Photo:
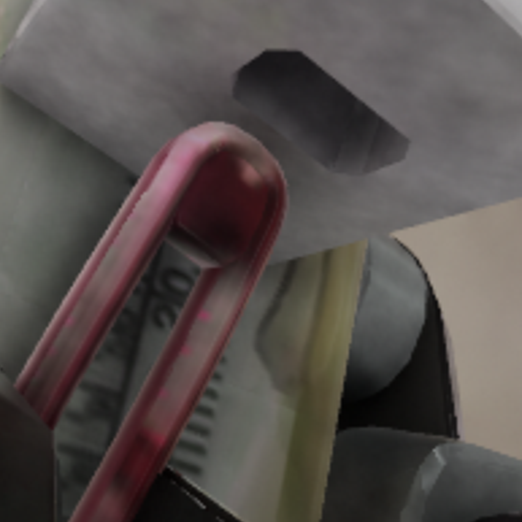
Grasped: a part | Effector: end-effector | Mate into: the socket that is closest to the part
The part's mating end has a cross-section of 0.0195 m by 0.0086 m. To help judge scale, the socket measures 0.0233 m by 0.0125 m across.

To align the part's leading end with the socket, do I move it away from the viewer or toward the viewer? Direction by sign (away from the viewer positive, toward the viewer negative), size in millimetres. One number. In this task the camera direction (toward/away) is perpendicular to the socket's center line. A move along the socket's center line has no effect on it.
-4

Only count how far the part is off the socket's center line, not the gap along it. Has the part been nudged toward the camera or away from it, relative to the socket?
Away from it

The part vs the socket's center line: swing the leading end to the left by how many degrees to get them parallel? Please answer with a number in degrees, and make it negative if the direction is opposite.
7

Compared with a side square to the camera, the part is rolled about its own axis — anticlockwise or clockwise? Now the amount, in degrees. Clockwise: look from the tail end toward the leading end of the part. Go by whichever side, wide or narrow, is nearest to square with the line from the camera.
24° clockwise

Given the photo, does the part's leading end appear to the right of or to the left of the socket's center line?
Left

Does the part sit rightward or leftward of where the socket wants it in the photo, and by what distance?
Leftward, 7 mm

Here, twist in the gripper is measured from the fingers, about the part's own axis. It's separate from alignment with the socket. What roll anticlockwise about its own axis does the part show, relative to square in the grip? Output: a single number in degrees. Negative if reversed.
-1

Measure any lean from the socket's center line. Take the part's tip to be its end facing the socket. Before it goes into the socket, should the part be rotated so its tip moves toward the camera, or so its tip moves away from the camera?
It should be rotated so its tip moves away from the camera.

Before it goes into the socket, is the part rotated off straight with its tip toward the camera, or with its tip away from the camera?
It's rotated with its tip toward the camera.
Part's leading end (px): (246, 144)
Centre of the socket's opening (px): (317, 117)
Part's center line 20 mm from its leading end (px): (175, 272)
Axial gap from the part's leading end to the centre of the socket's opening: 4 mm
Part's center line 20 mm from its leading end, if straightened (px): (195, 275)
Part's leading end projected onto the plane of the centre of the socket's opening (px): (256, 120)
